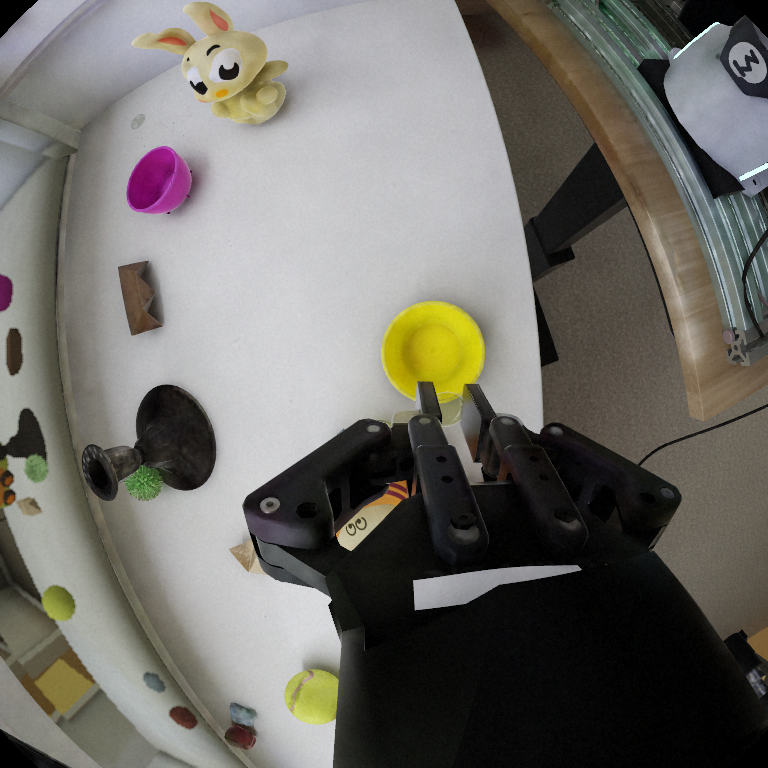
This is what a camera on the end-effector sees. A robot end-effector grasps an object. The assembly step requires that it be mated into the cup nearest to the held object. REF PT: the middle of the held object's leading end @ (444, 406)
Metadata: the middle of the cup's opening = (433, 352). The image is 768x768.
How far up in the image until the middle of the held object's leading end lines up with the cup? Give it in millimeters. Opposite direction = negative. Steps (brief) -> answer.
Leading end at (444, 406), cup at (433, 352)
Gap along the axis ≈ 26.8 mm
Pushed straight in, it lands at (443, 397)
Its miss has a component of 44.9 px down in the image
Scale that way ≈ 1.78 px/mm
Offset = 44.9 / 1.78 = 25.2 mm
So: 25.2

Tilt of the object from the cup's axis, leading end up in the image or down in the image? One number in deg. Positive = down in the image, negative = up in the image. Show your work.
Leading end at (444, 406)
10 mm back along its center line: (447, 419)
If it were straight, that would be at (445, 410)
The difference has a component of 8.6 px down in the image
At about 2.1 px/mm, that's 8.6 / 2.1 = 4.1 mm
Its tail end leans asin(4.1 / 10) = 24° that way, so its leading end points up in the image
So: -24
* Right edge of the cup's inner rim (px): (481, 353)
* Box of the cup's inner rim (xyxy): [384, 304, 481, 400]
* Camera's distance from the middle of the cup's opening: 19.9 cm
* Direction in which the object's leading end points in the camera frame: [0.01, -0.53, 0.85]
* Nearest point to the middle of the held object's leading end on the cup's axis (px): (433, 355)
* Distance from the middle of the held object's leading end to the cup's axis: 26.0 mm
